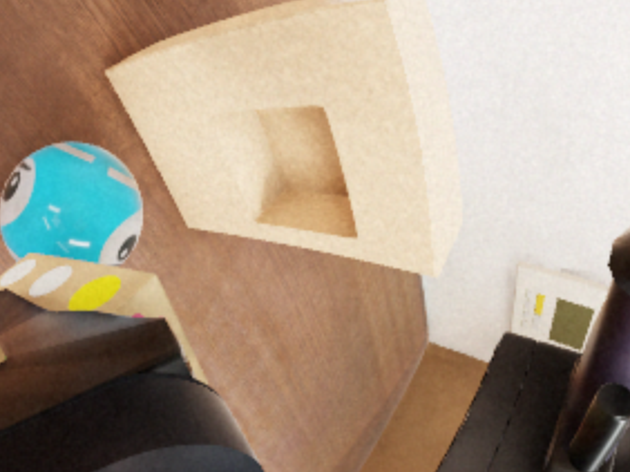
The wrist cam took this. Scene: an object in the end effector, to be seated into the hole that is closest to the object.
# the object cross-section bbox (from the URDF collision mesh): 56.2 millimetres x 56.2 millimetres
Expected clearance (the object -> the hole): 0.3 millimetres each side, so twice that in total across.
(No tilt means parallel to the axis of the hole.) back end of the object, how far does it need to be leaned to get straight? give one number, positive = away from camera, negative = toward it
+6°
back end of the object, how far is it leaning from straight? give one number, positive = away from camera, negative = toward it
-6°
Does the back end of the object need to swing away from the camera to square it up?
Yes
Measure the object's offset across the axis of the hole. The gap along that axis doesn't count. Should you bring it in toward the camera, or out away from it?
Out away from it
